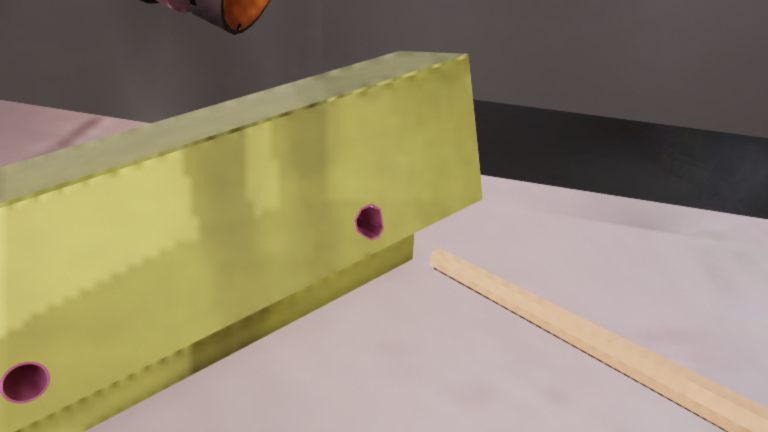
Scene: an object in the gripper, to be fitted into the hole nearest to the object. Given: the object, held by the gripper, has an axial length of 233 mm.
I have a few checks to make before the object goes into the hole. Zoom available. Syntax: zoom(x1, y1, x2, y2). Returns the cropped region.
zoom(270, 130, 530, 390)
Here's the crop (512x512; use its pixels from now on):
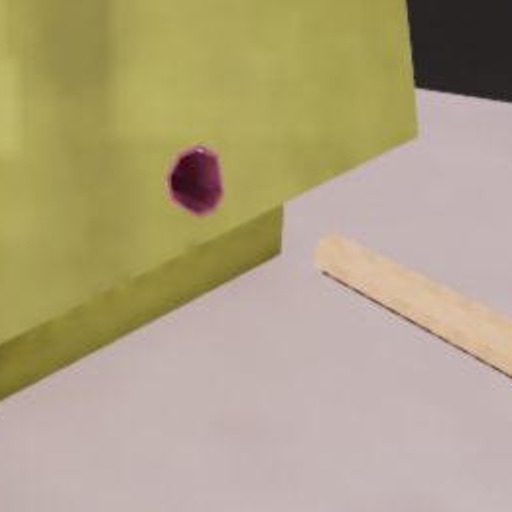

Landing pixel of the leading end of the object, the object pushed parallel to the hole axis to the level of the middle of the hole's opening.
(217, 208)

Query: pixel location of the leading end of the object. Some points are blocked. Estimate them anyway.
(328, 255)

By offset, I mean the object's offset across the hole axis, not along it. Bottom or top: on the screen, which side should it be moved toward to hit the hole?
top

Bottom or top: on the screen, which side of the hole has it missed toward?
bottom

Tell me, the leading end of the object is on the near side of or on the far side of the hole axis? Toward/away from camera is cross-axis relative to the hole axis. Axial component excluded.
far side

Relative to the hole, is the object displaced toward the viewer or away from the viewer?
Away from the viewer

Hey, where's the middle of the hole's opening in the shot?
(195, 183)

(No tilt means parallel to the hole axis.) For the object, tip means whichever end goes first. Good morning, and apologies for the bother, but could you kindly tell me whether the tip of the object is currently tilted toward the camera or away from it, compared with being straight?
Toward

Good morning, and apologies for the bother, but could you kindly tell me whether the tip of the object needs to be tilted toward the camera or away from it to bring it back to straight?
Away

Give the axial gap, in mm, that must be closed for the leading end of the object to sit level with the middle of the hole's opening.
20 mm

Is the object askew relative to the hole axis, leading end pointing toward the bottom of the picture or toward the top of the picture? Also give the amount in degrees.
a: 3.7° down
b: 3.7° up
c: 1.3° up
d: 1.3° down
b

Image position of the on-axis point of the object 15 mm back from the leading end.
(426, 307)

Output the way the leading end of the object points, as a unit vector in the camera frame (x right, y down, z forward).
[-0.60, -0.30, 0.74]
